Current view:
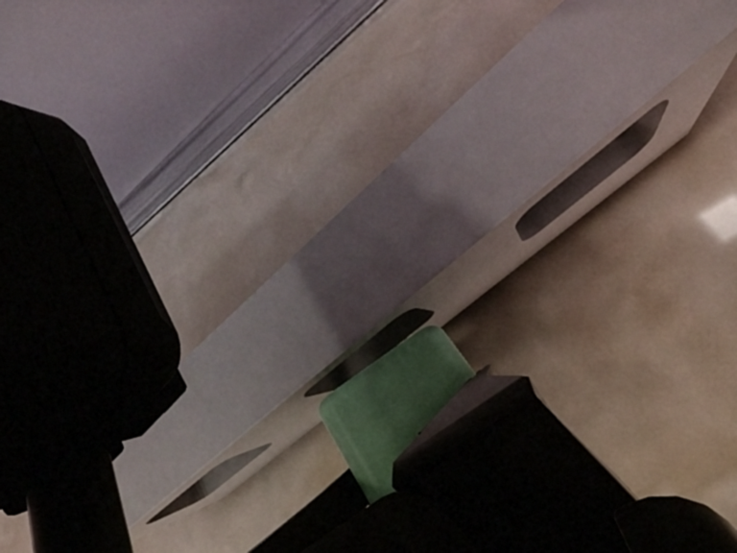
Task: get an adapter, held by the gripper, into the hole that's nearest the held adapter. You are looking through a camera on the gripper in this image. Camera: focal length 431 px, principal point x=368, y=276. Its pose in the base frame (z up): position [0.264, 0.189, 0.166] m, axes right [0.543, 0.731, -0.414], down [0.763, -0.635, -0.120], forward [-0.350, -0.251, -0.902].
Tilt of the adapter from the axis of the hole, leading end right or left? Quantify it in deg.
0°

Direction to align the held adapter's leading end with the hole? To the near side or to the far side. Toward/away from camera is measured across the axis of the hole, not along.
Far side

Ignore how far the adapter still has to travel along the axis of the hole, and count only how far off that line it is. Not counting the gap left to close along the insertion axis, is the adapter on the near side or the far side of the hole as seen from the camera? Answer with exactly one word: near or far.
near

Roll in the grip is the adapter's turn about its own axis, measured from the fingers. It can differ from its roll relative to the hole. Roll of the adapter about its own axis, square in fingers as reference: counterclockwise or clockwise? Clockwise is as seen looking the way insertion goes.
Clockwise

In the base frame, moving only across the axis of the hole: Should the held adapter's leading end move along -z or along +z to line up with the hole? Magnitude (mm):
5.3 mm -z

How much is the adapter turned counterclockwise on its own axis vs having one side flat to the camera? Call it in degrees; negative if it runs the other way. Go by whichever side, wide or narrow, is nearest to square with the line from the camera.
5

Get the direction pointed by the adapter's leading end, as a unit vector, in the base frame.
[-1.00, 0.00, -0.01]

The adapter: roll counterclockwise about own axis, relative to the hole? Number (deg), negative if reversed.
-16

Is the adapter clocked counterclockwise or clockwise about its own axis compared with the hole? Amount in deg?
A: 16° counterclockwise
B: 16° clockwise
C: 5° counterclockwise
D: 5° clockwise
B

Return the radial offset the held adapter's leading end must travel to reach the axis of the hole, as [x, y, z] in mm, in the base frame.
[0.0, -2.1, -5.3]
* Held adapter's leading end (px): x=380, y=366
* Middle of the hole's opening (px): x=371, y=353
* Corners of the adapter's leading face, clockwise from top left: x=310, y=404, x=432, y=318, x=437, y=334, x=336, y=406
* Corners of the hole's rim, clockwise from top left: x=295, y=399, x=409, y=306, x=439, y=311, x=343, y=388
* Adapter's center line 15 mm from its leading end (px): x=409, y=410
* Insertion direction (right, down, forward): [-0.54, -0.76, 0.35]
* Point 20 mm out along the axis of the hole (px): x=408, y=409
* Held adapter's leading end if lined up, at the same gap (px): x=382, y=369
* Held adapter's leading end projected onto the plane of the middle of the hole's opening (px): x=369, y=349
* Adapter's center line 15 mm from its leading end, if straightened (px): x=409, y=410
